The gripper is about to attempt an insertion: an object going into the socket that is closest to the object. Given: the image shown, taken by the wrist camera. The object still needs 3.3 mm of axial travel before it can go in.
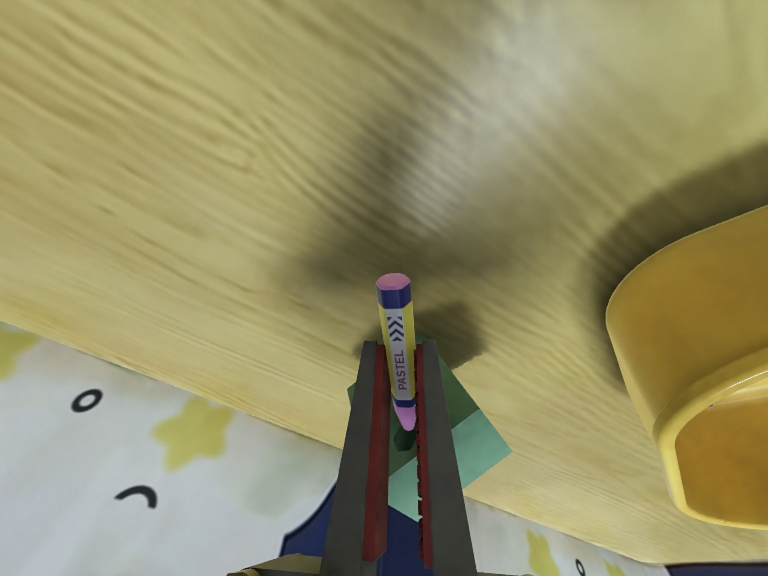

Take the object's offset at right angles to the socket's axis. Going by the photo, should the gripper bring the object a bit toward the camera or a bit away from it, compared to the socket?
A bit away from the camera, 0.8 mm.
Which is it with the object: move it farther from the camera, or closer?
Move it farther from the camera, 0.8 mm.
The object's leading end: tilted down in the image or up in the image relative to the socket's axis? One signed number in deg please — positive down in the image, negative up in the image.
23
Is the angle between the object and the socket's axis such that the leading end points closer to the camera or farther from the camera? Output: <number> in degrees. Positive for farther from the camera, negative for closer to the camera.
14
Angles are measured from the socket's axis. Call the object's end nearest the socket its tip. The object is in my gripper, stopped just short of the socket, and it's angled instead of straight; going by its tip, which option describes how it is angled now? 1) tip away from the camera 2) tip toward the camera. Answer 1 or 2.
1
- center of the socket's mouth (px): (404, 437)
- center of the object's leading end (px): (408, 426)
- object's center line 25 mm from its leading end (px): (404, 387)
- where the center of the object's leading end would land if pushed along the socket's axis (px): (412, 429)
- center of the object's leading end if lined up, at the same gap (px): (401, 434)
